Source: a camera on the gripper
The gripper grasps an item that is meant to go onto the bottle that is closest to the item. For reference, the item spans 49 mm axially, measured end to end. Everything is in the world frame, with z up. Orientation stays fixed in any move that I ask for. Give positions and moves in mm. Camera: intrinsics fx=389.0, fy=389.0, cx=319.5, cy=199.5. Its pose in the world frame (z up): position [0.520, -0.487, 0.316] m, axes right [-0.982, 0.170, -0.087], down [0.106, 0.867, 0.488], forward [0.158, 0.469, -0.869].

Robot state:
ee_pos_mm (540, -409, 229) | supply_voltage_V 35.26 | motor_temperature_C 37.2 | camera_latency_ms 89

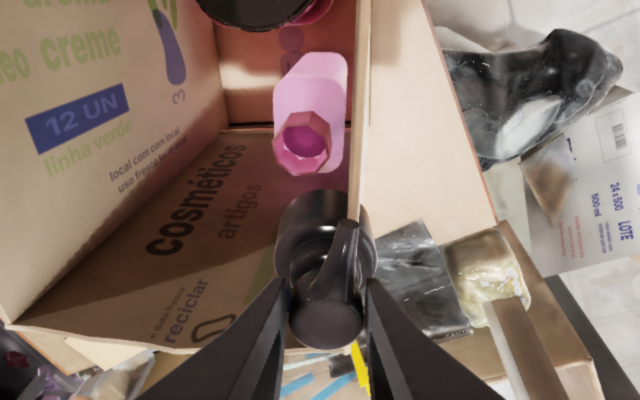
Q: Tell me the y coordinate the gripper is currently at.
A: -409 mm
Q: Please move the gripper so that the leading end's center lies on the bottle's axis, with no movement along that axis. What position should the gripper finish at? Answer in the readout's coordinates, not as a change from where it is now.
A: (554, -422, 229)
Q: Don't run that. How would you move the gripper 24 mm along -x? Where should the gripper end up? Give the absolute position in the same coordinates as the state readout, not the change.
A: (516, -409, 229)
